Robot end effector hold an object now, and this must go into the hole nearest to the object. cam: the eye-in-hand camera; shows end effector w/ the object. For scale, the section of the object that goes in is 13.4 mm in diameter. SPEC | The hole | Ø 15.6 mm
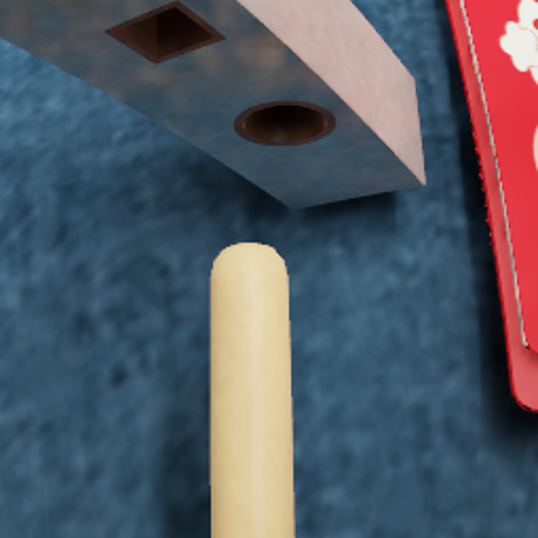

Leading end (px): (248, 246)
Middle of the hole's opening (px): (284, 124)
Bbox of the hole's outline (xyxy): [243, 105, 326, 142]
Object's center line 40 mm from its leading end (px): (252, 467)
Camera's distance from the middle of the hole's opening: 17.6 cm
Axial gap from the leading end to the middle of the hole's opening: 30.1 mm
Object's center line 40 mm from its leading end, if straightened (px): (258, 467)
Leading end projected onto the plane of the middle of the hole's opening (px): (241, 104)
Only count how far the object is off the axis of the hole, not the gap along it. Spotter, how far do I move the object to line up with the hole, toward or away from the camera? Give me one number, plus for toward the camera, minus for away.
-8.8 mm
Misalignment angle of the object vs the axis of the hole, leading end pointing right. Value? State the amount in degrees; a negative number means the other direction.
1
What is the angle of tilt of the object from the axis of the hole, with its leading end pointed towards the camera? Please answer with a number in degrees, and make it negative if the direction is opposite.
0
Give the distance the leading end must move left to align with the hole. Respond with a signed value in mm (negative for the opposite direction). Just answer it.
-7.7
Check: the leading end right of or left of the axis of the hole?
Left
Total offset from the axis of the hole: 11.7 mm
